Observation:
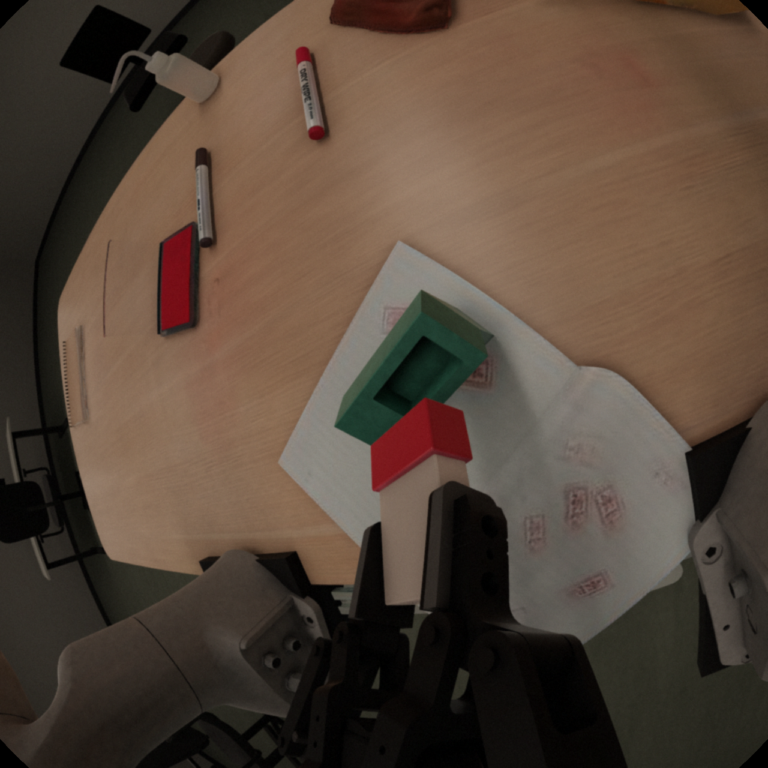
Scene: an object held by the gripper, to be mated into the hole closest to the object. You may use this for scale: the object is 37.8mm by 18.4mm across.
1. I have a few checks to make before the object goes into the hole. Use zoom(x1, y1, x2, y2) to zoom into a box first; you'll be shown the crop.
zoom(250, 300, 560, 610)
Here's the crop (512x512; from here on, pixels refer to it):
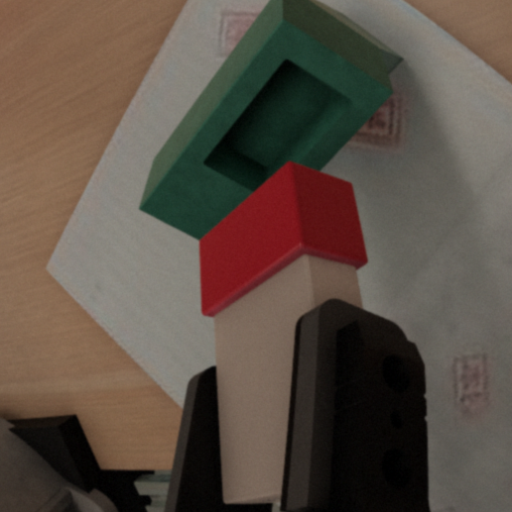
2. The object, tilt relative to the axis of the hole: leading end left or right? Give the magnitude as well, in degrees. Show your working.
Leading end at [271, 212]
30 mm back along its center line: [284, 331]
If it were straight, that would be at [267, 312]
The difference has a component of 19.1 px right
At about 4.89 px/mm, that's 19.1 / 4.89 = 3.9 mm
Its rear end leans asin(3.9 / 30) = 7° that way, so its leading end points left
So: left, 7°
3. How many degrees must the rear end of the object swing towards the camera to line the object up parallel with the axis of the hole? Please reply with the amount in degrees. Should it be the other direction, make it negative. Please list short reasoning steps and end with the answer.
If it were straight, the object would be seen about 42° from end-on
It's seen about 58° from end-on
Its rear end leans 58 - 42 = 16° away from the camera, so its leading end points towards the camera
So: 16
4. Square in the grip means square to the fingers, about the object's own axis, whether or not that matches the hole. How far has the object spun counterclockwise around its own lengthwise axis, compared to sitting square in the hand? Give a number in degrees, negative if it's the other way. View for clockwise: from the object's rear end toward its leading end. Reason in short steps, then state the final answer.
Across its leading end, its midline runs from [239, 203] to [302, 221]
Square in the fingers, that would run from [238, 203] to [302, 221]
So it's rolled about 1° clockwise
So: -1
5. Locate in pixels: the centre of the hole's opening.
[275, 133]
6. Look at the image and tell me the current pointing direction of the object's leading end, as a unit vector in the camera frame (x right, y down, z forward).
[-0.05, -0.77, 0.63]
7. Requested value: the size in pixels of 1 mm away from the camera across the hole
3.0
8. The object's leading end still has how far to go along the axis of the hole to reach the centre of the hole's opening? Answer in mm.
32.4 mm
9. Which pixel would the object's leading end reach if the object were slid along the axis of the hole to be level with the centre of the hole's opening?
[274, 135]
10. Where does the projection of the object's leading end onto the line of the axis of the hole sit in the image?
[272, 211]
